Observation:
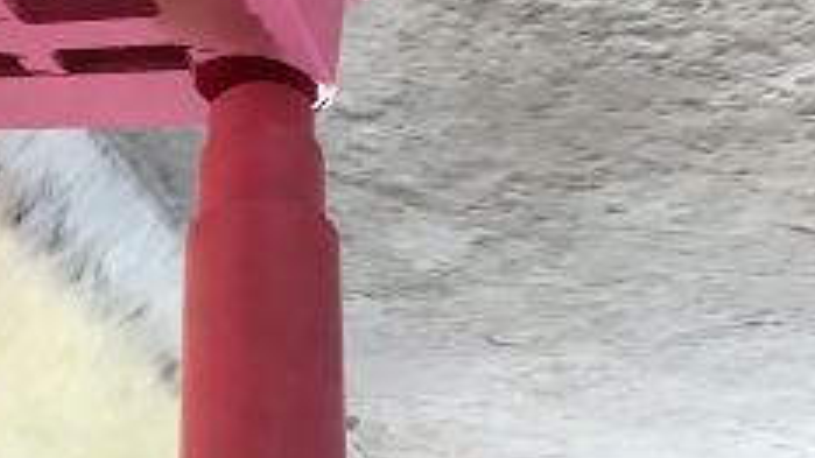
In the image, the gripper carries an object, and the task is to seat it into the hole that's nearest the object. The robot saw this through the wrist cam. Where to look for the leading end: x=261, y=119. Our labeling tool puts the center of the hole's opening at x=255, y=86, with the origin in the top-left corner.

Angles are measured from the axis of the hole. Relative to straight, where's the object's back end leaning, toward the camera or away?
It's leaning toward the camera.

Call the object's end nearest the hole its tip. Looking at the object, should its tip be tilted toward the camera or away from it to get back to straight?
toward

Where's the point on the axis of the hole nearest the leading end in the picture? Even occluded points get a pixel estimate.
x=251, y=117

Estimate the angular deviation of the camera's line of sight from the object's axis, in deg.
50.5°

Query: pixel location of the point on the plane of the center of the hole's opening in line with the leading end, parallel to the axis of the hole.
x=266, y=88

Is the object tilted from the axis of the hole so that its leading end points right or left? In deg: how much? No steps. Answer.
left, 6.8°

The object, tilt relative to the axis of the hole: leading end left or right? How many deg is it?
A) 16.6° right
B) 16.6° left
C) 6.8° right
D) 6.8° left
D

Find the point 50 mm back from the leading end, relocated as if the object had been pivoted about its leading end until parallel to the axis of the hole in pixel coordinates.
x=219, y=411

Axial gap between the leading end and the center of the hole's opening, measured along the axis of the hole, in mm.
5.5 mm
